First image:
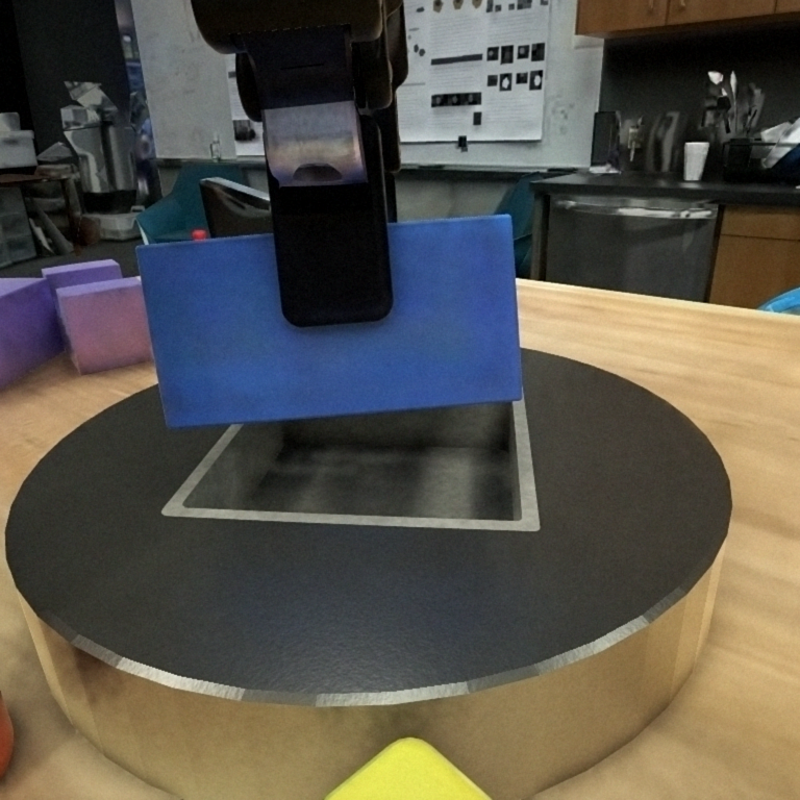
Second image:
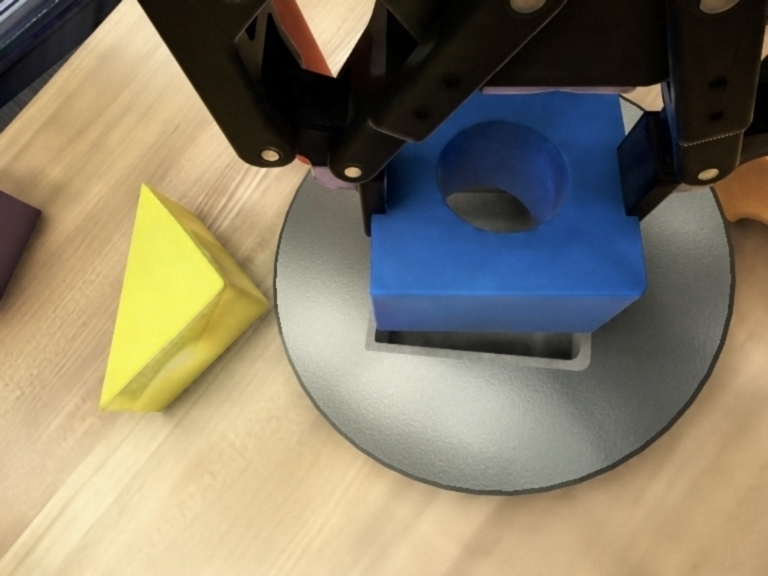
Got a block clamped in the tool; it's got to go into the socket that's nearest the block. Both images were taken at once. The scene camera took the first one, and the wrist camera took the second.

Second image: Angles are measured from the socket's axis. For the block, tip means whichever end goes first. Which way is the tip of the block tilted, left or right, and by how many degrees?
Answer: Left, 11 degrees

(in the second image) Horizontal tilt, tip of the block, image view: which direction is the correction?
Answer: Right

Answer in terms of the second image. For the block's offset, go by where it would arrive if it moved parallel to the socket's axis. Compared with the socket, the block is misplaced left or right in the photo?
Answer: Right

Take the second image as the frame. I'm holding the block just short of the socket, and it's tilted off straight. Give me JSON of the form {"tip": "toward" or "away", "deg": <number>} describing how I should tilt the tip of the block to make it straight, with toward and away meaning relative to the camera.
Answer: {"tip": "away", "deg": 3}

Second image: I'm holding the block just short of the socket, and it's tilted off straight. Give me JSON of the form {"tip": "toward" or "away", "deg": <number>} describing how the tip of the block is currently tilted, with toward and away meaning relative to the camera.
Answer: {"tip": "toward", "deg": 3}

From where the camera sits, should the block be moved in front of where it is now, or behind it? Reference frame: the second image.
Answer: in front

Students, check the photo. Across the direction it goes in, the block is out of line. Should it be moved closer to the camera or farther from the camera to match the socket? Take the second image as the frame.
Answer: Closer

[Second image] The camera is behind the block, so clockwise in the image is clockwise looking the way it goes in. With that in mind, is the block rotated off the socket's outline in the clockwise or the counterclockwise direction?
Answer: It's rotated off in the counterclockwise direction.

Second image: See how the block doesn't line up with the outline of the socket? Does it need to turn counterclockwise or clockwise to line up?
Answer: clockwise

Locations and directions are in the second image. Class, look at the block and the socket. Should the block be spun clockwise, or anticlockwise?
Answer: clockwise
